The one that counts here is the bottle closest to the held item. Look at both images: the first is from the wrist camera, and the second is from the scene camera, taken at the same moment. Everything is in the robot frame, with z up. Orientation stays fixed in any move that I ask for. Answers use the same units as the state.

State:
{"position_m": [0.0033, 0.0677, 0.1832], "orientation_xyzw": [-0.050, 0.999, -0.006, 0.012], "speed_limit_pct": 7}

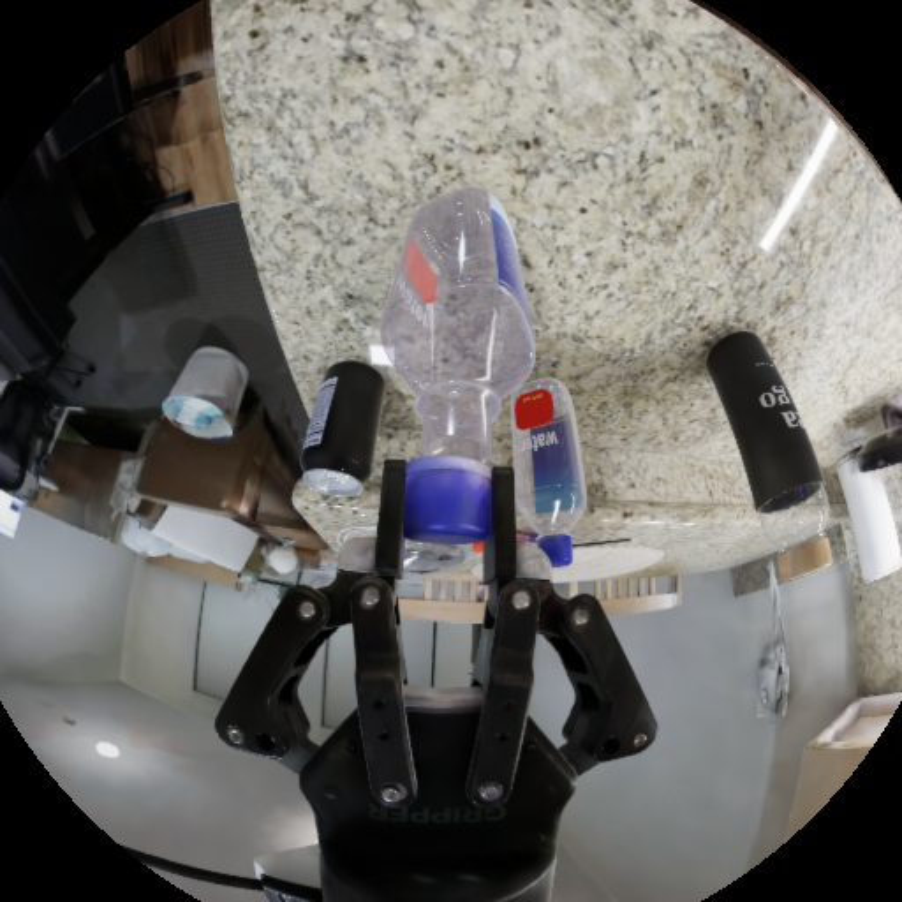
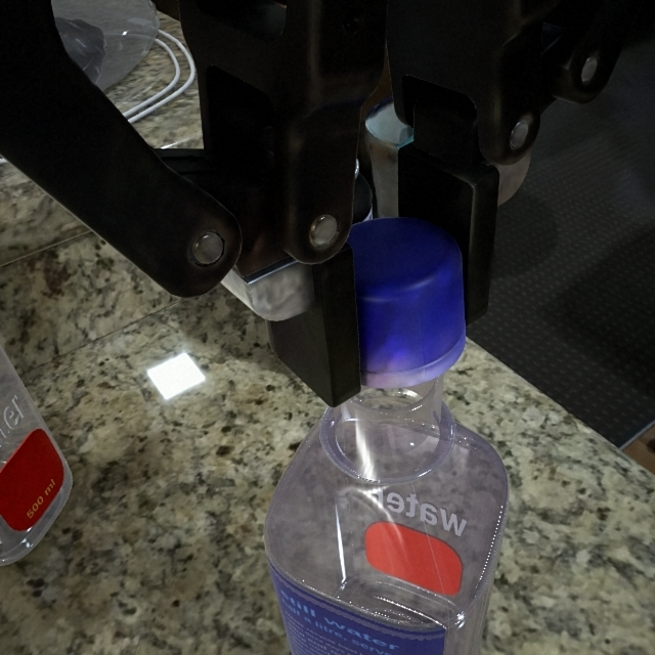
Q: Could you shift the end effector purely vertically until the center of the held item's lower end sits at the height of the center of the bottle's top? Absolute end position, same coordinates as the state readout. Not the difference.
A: [0.0033, 0.0677, 0.1759]
